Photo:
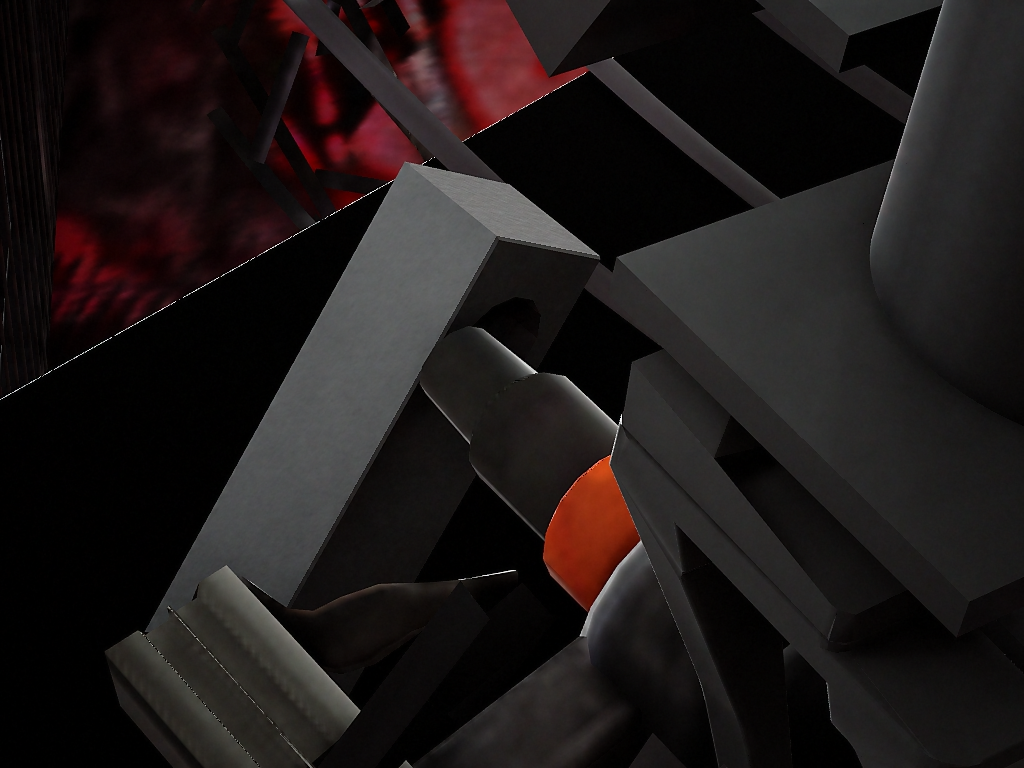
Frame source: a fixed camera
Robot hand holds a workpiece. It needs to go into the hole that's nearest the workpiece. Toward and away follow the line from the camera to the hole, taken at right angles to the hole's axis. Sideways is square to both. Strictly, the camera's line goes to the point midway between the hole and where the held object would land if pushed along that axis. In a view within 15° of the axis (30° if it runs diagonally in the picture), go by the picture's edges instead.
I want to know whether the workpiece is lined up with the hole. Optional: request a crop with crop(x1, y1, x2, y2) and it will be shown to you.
crop(280, 190, 670, 580)
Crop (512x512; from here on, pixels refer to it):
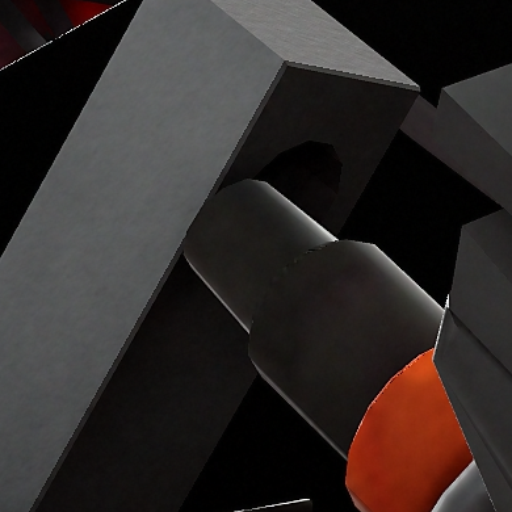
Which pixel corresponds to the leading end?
x=229, y=225
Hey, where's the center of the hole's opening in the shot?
x=285, y=204
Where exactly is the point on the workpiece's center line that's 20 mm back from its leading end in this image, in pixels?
x=327, y=320
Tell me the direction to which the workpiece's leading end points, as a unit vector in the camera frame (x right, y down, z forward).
[-0.60, -0.57, 0.56]
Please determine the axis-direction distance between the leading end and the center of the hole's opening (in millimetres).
2
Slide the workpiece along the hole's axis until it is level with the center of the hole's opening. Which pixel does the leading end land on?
x=216, y=214
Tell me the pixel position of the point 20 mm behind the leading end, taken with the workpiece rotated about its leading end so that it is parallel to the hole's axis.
x=335, y=315
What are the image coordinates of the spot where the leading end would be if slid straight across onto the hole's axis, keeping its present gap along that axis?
x=297, y=214
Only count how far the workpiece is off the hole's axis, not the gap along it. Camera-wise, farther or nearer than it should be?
Nearer
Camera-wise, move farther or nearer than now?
Farther
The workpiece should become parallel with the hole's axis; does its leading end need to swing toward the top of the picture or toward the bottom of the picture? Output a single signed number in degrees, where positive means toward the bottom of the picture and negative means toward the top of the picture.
3
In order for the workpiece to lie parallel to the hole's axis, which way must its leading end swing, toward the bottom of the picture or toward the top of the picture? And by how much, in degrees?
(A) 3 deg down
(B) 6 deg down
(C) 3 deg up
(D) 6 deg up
A
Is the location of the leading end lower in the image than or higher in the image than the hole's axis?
lower
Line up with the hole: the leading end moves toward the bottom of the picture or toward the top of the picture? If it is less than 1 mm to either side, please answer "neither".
up
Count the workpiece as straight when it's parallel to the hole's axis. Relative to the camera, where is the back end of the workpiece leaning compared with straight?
Toward the camera
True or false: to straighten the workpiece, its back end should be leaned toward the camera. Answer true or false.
false
